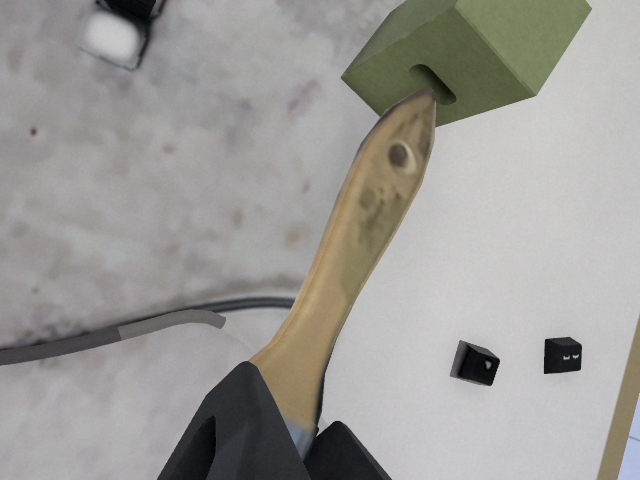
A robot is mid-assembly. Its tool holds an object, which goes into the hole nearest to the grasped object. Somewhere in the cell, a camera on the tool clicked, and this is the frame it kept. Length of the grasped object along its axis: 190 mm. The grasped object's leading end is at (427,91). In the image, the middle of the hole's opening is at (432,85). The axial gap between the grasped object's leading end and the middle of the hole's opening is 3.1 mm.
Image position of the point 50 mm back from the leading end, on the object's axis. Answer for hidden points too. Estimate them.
(374,204)
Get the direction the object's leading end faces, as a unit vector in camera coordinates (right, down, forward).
[0.40, -0.78, 0.47]
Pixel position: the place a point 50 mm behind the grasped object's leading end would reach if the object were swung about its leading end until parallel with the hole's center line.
(345,207)
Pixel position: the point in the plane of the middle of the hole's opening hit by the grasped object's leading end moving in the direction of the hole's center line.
(432,84)
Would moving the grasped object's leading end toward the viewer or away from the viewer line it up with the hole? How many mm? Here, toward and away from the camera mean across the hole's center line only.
away, 0.5 mm
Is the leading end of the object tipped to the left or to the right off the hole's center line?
left
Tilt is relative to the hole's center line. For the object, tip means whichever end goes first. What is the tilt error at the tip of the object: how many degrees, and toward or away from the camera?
14.8° away from the camera
